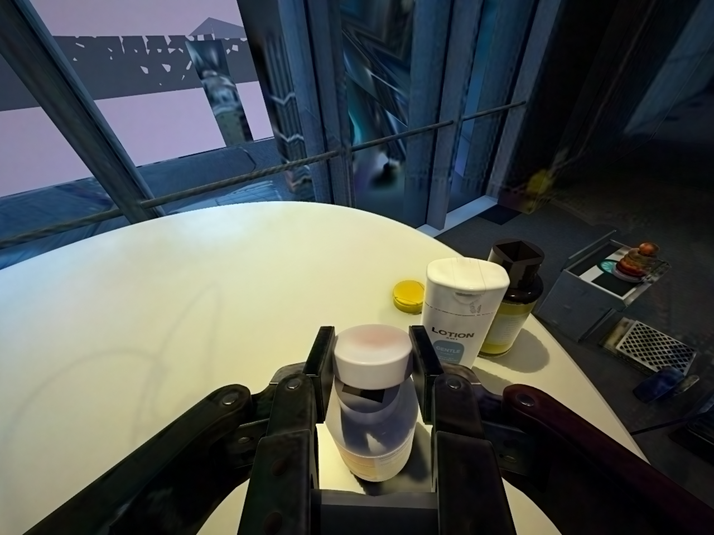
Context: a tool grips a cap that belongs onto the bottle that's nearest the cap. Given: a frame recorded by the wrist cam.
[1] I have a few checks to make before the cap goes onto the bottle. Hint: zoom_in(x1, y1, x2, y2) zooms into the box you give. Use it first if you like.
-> zoom_in(310, 320, 440, 450)
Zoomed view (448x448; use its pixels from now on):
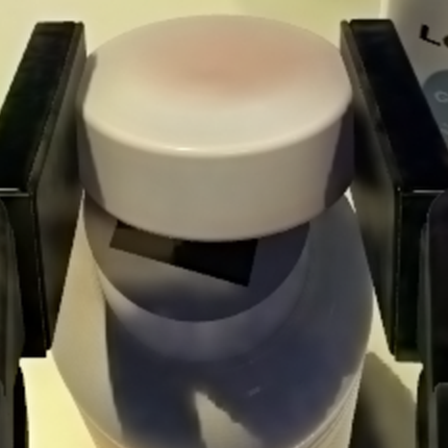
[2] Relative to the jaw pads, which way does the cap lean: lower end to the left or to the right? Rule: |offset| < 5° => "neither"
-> neither
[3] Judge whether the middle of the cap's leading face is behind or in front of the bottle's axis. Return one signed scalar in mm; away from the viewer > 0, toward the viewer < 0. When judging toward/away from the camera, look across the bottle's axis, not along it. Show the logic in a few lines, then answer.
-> Lower end at (216, 149), bottle at (195, 196)
Gap along the axis ≈ 13.0 mm
Pushed straight on, it lands at (219, 193)
Its miss has a component of 0.6 px away from the viewer
Scale that way ≈ 6.45 px/mm
Offset = 0.6 / 6.45 = 0.1 mm
Answer: +0.1
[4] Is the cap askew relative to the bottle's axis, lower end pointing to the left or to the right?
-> left
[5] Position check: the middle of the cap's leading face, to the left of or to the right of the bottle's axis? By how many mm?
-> 3.7 mm right
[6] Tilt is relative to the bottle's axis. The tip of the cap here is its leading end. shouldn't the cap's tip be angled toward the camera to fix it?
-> no
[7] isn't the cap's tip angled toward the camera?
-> yes
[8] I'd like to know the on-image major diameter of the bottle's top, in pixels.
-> 229
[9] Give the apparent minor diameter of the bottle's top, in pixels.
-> 222
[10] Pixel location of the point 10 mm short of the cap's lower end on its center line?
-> (212, 84)
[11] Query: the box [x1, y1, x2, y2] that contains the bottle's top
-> [83, 94, 310, 322]
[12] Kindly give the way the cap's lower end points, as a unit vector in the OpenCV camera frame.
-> [0.06, 0.98, 0.18]
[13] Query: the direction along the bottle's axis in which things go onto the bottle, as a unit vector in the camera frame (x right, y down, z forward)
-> [0.09, 0.77, 0.64]
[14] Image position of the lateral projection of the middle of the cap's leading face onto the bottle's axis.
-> (190, 153)
